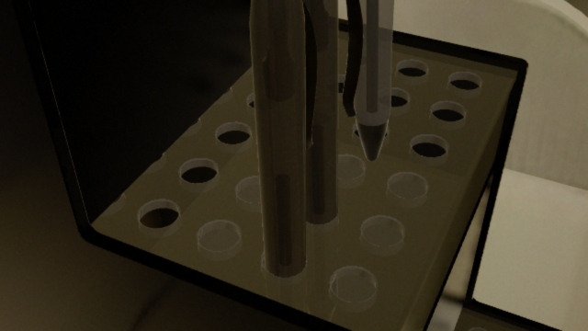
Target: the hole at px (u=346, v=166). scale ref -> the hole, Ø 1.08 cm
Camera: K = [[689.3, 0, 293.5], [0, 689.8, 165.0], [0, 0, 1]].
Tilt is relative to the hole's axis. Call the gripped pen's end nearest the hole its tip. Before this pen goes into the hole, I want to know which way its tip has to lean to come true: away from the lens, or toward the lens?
Away from the lens
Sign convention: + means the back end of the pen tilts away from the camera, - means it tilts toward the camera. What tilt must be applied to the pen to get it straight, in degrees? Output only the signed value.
-2.0
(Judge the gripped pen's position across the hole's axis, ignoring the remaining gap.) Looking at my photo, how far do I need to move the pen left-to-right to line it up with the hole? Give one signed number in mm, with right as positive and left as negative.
-7.5 mm
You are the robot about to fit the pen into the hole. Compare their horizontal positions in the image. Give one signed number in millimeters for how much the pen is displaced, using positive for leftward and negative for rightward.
-7.5 mm
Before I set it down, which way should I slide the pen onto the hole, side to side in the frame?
Left
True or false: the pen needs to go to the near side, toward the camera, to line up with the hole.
True
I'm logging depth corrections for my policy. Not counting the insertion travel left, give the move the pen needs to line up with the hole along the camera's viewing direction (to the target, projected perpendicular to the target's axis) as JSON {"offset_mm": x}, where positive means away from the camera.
{"offset_mm": -3.2}
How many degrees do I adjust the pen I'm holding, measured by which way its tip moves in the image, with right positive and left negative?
-2.8°
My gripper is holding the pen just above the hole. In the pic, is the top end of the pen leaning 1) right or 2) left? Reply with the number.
2
